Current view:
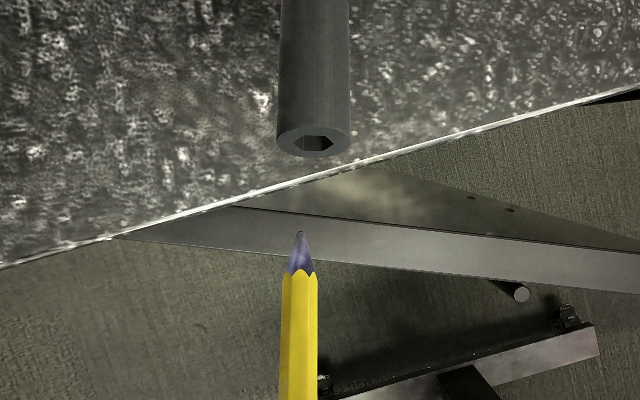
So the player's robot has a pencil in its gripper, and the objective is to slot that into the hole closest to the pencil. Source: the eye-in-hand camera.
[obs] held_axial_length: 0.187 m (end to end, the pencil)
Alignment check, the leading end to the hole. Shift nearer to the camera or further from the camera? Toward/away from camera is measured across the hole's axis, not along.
nearer
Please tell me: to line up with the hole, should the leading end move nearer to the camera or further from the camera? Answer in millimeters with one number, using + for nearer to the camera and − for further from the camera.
10
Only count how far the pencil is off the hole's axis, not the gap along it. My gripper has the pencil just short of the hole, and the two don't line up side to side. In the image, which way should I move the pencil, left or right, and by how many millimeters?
Right, 3 mm
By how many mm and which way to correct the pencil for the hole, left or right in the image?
3 mm right
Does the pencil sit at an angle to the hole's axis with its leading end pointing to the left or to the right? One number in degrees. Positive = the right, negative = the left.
0
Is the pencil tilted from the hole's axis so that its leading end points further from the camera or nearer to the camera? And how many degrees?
further, 7°
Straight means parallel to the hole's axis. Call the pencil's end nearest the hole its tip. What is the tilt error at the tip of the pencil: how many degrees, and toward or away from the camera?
7° away from the camera
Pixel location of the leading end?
(300, 231)
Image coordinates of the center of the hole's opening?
(313, 143)
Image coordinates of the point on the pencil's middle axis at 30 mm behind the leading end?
(298, 369)
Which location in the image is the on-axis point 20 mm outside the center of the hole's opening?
(312, 231)
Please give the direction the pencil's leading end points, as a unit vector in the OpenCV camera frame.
[0.00, -0.90, 0.44]
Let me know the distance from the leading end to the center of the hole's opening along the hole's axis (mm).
17 mm
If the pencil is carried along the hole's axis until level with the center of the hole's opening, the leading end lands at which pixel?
(302, 161)
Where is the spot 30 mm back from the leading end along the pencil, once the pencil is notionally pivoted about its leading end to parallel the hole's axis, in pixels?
(298, 370)
